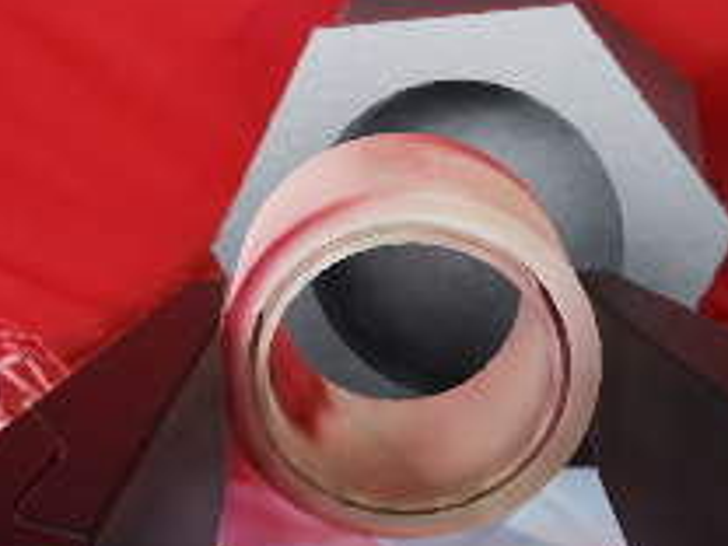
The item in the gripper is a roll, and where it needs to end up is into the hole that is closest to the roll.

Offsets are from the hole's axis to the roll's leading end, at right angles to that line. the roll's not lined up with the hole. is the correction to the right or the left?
to the right
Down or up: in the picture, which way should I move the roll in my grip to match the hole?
up
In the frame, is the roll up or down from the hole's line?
It's down from the line in the frame.
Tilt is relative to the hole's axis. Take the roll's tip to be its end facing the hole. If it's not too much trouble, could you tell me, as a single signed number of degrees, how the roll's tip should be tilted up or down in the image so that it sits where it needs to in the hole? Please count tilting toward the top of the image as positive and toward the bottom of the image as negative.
-16°
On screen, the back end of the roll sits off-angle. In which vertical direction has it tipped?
Down
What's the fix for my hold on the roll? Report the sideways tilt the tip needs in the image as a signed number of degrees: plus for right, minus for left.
9°
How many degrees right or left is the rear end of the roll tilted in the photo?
9° right.
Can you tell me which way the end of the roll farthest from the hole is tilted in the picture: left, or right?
Right
